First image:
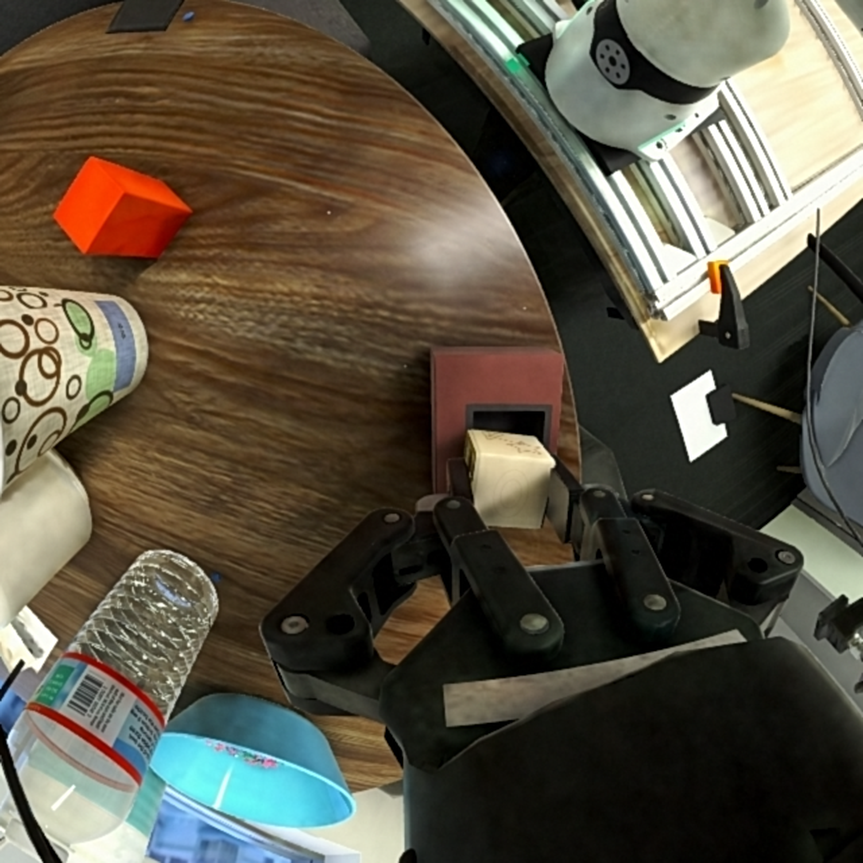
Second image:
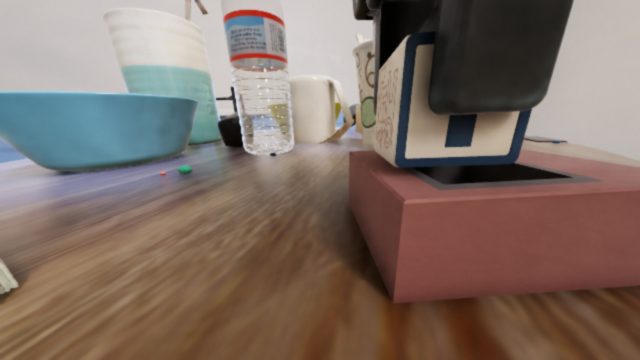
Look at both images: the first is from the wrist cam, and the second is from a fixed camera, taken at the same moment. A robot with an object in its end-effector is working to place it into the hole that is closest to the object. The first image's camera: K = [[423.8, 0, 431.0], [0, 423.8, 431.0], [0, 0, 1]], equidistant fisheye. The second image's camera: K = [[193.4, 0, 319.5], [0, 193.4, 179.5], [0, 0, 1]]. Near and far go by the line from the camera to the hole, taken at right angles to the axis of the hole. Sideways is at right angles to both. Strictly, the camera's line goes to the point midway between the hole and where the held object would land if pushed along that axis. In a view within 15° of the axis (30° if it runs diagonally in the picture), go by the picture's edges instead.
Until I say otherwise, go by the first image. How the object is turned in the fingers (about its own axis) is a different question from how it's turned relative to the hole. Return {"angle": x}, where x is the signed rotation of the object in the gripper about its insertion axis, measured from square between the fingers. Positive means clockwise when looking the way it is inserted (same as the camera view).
{"angle": 8}
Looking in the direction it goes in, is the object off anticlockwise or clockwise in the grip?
clockwise
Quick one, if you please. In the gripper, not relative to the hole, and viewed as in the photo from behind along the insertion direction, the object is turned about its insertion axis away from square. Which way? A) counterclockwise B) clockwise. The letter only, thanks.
B
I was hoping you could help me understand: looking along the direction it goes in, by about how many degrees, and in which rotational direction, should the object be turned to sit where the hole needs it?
6° counterclockwise
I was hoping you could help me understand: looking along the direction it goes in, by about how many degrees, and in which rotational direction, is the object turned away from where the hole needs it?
6° clockwise
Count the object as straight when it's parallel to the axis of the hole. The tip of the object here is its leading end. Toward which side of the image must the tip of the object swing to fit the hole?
Left
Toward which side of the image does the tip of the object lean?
Right
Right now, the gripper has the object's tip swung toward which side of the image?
Right
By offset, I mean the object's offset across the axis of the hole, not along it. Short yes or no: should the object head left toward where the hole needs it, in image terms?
No
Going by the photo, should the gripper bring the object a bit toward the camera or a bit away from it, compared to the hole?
A bit toward the camera, 4.2 mm.
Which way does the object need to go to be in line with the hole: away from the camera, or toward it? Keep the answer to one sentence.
It needs to go toward the camera.
